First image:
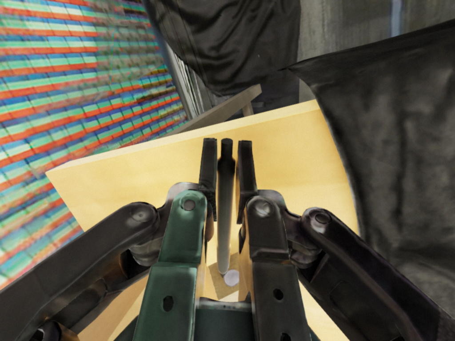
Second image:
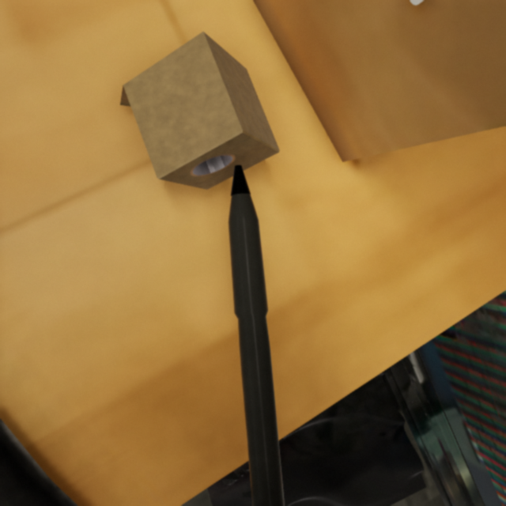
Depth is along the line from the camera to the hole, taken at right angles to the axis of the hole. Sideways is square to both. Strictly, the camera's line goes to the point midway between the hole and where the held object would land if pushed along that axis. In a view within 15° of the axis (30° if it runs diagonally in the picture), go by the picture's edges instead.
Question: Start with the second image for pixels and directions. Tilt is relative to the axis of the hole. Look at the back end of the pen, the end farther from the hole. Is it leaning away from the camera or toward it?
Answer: Away
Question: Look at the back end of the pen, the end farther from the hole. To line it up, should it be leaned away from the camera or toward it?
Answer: Toward it
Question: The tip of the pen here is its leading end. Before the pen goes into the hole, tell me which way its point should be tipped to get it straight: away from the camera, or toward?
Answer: Away
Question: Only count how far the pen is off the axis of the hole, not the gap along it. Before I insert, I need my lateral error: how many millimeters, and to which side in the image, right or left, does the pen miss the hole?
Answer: 8 mm, right
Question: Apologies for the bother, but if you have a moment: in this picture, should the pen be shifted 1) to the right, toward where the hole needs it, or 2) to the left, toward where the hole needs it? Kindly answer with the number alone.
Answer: 2
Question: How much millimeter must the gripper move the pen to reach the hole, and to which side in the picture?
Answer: 8 mm to the left
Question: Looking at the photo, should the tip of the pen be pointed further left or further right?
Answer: It should be pointed further left.
